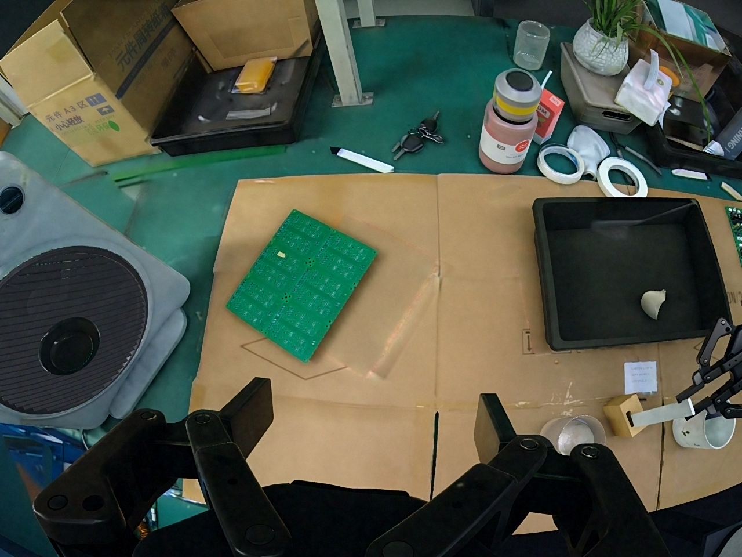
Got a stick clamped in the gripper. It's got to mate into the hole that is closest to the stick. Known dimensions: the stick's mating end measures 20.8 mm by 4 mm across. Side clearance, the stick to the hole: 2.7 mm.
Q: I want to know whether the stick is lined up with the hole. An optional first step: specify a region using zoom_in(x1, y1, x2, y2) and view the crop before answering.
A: zoom_in(580, 370, 680, 470)
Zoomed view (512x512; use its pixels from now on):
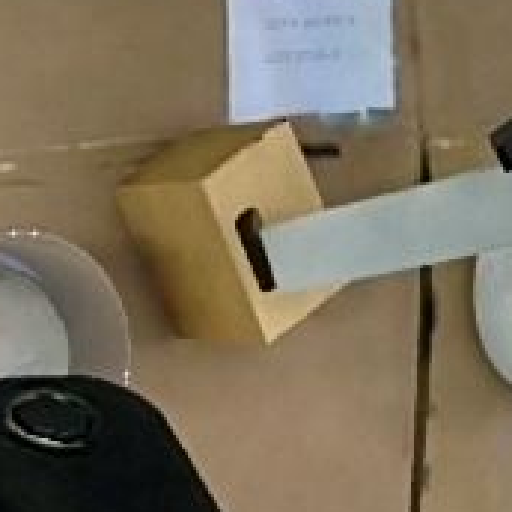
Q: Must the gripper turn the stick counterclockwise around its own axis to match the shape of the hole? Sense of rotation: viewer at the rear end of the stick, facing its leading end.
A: yes
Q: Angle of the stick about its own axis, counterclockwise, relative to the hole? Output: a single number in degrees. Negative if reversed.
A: -11
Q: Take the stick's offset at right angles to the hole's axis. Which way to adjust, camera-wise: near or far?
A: Near.
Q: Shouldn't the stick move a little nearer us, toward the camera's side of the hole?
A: Yes
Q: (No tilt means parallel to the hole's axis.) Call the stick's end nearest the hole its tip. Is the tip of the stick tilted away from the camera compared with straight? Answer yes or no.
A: yes
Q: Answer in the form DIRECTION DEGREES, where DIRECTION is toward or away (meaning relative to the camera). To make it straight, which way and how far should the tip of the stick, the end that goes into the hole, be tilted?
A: toward 5
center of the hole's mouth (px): [259, 250]
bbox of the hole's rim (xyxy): [234, 207, 283, 292]
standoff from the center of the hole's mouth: 4.1 mm
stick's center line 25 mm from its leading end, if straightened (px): [320, 258]
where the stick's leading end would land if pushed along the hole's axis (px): [266, 259]
